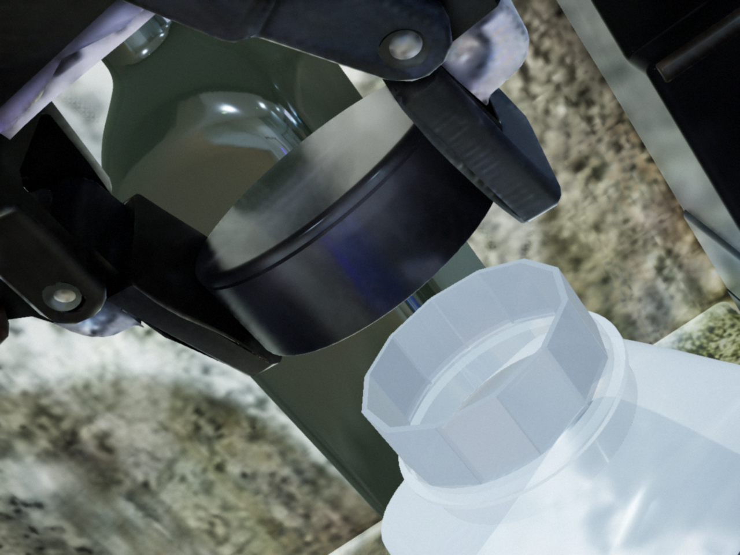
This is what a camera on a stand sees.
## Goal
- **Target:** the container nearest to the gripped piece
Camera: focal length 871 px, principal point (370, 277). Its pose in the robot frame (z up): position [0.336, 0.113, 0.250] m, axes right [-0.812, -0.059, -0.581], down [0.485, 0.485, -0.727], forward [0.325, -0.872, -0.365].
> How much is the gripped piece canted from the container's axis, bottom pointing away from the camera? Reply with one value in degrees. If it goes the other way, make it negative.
-1
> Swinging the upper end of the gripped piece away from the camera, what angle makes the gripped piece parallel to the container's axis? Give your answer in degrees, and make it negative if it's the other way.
-1
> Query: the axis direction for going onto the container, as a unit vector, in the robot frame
[0.00, 0.00, -1.00]
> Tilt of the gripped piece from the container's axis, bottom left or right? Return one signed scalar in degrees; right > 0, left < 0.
1
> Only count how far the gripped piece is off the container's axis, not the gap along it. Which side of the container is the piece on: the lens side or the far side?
the lens side
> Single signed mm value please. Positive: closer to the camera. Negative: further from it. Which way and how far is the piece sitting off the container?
7.7
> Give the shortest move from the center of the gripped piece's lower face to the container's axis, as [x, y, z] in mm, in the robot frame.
[0.9, -7.9, 0.0]
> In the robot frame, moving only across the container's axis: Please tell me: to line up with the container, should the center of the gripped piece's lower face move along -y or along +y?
-y
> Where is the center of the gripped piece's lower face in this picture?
(376, 249)
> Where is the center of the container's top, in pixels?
(458, 340)
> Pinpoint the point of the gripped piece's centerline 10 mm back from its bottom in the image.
(343, 208)
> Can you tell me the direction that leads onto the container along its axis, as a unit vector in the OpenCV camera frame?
[0.58, 0.73, 0.37]
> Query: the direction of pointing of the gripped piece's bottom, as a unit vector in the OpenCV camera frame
[0.60, 0.72, 0.35]
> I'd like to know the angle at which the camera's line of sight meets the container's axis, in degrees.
62
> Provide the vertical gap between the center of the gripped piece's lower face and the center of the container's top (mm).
29.4
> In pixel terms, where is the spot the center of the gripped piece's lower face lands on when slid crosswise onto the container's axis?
(375, 232)
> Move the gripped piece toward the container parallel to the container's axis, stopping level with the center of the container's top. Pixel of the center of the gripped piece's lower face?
(463, 360)
